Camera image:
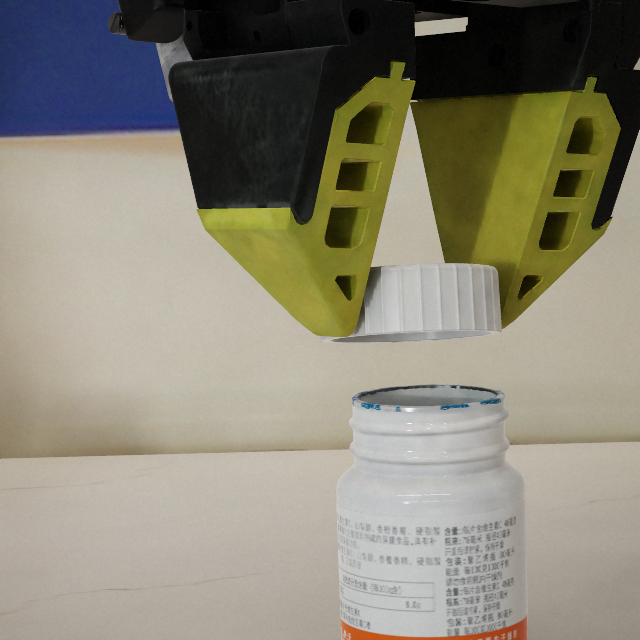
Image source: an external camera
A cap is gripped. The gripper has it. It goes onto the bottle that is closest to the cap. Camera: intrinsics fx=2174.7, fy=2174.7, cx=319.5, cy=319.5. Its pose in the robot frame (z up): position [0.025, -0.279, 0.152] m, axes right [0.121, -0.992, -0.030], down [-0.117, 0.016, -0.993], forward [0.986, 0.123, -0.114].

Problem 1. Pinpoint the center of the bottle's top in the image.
(428, 394)

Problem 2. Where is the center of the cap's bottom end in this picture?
(411, 337)

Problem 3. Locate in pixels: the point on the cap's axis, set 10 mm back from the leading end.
(409, 294)

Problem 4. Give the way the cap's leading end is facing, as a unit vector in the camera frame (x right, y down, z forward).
[0.05, 1.00, -0.06]

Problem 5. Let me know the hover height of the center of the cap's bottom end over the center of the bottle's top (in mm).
13.0

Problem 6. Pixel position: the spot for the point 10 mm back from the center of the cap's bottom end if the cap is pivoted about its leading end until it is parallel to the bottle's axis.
(410, 294)

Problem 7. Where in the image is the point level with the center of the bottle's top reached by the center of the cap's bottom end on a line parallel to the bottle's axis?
(412, 392)

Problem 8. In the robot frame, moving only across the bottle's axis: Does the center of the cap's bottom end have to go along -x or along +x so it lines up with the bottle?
-x

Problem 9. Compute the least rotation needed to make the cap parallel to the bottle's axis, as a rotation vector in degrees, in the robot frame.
[2, -10, 0]

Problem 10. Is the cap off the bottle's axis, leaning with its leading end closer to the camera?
yes

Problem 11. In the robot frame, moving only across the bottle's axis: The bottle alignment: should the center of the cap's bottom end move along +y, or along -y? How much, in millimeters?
4.0 mm -y

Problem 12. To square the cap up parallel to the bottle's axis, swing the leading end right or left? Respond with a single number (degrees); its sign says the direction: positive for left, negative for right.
+1.4

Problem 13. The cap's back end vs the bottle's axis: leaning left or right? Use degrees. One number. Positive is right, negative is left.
-1.4

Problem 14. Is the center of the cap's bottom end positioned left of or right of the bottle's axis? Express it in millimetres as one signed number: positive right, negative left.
-3.6

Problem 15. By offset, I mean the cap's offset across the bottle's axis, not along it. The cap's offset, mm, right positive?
-3.6 mm

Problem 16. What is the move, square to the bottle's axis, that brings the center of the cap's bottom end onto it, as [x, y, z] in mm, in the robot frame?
[-4.4, -4.0, 0.0]

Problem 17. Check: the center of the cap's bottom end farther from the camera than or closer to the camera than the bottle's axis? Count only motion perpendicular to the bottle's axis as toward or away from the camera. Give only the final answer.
farther

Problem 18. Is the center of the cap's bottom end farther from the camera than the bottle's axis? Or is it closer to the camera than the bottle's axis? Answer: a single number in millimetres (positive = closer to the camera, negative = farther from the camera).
-4.7
